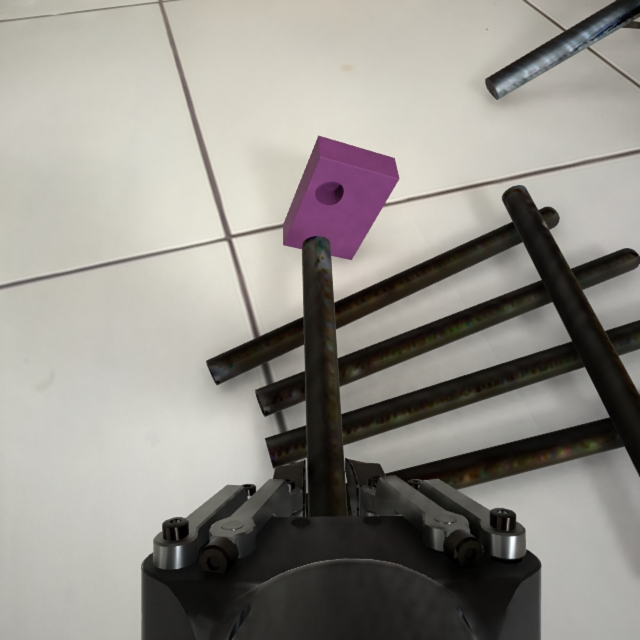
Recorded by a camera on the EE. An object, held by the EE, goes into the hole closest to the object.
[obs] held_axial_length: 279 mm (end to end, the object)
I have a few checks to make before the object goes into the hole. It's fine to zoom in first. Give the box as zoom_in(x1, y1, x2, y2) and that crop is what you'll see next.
zoom_in(220, 120, 410, 310)
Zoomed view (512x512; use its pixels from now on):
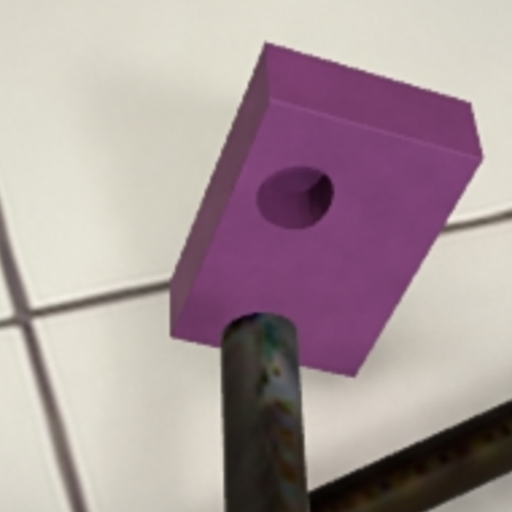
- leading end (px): [260, 339]
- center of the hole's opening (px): [296, 198]
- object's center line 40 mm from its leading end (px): [266, 481]
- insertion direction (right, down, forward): [-0.05, -0.81, 0.59]
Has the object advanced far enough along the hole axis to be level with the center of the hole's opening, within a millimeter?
no
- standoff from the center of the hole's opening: 35.4 mm
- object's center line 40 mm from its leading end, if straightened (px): [268, 475]
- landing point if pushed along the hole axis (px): [253, 235]
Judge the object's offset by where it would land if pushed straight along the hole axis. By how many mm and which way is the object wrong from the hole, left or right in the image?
10.9 mm left
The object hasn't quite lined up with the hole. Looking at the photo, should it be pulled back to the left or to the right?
It should be pulled back to the right.
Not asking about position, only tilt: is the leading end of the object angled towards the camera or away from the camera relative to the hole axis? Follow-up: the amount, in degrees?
towards, 3 deg
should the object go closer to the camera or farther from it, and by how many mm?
closer to the camera, 10.2 mm
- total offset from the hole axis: 14.9 mm
